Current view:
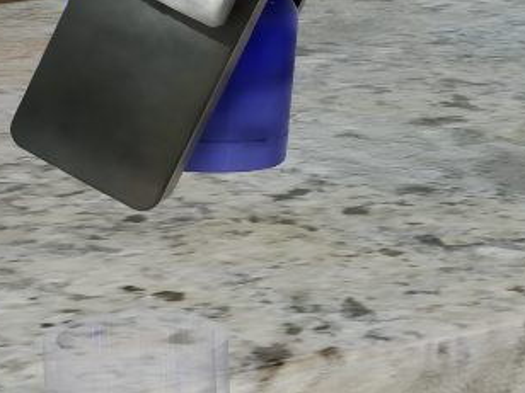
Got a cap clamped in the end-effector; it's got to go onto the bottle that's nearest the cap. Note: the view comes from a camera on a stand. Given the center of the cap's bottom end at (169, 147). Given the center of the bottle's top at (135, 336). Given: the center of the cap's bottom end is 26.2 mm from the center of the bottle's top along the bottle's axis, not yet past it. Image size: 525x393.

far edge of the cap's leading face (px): (167, 125)
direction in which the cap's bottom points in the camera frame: [-0.10, 0.96, 0.24]
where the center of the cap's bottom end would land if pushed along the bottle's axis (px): (175, 335)
